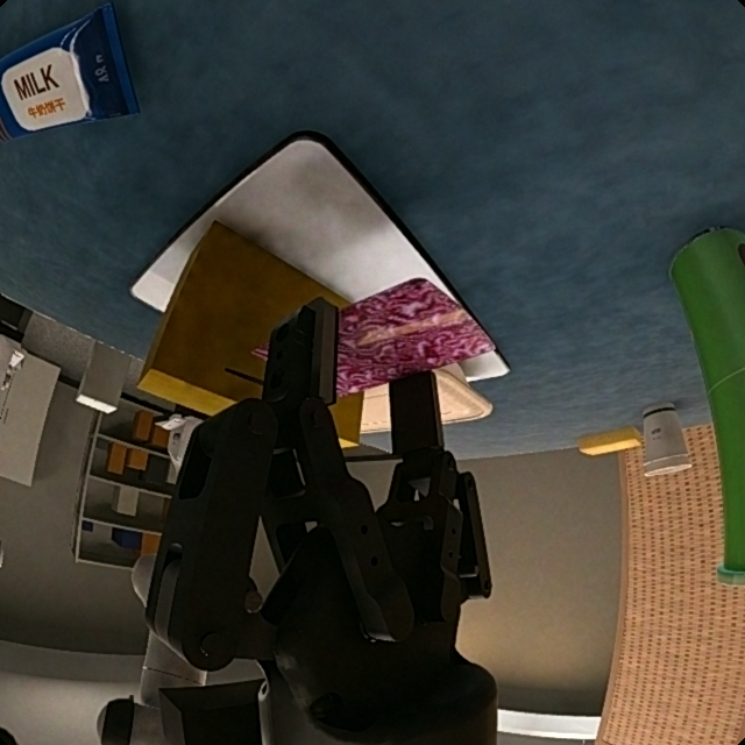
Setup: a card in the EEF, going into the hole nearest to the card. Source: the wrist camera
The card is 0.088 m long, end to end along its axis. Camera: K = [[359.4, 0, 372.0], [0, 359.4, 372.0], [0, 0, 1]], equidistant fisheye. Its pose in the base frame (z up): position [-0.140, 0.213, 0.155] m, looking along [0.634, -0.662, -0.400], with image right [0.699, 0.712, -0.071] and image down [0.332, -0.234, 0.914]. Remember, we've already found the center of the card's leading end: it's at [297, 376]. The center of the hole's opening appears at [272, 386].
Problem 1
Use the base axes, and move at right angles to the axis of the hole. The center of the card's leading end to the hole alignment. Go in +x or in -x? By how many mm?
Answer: +x, 2.3 mm
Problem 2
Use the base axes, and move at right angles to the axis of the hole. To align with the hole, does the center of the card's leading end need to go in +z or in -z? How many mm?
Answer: -z, 1.7 mm
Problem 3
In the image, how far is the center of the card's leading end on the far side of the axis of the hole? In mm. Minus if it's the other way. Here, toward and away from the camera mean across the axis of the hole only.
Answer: -2.9
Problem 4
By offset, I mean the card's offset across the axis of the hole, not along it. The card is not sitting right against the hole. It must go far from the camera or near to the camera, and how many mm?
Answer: Far from the camera, by 2.9 mm.
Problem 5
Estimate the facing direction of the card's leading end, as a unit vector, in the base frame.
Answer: [-0.08, -1.00, 0.04]
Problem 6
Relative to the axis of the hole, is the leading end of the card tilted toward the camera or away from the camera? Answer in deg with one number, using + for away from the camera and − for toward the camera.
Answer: -5
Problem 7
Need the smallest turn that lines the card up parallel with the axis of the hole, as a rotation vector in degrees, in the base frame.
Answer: [2, 0, 5]
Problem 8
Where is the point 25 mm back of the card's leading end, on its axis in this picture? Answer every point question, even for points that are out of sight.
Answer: [334, 362]
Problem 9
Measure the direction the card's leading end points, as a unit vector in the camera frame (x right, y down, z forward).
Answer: [-0.77, 0.24, 0.59]
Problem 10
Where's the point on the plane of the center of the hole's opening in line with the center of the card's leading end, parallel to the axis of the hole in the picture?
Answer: [268, 388]
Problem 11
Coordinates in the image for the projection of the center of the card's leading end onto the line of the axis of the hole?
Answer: [302, 374]
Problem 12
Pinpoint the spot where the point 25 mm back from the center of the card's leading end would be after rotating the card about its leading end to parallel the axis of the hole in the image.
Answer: [330, 362]
